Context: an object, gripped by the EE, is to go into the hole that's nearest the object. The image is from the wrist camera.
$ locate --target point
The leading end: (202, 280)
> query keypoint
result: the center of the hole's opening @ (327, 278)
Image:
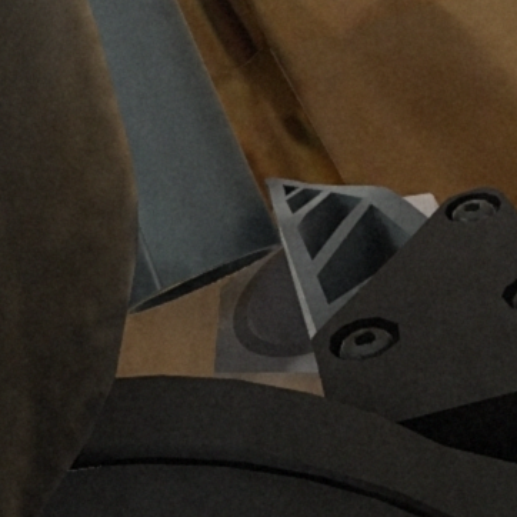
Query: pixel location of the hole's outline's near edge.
(358, 320)
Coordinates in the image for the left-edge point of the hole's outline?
(249, 327)
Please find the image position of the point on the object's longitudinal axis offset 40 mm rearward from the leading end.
(114, 59)
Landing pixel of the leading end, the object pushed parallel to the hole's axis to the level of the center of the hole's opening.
(237, 338)
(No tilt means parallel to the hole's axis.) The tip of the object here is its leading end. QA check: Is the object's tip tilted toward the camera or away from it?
The tip is tilted 31° toward the camera.
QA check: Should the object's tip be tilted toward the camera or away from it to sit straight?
The tip should be tilted 31° away from the camera.
